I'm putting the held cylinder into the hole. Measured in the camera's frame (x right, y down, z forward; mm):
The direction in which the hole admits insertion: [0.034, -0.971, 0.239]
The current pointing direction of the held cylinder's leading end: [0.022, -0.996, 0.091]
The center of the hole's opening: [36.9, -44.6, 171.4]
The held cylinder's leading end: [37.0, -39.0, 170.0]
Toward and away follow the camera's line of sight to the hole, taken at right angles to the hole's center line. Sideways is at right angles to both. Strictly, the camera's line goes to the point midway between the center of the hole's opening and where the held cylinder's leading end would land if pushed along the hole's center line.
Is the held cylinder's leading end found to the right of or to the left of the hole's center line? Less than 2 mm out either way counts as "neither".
neither
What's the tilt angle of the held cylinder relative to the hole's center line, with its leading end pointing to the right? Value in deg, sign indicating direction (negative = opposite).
1
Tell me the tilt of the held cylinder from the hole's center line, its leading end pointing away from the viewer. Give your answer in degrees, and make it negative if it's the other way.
-9
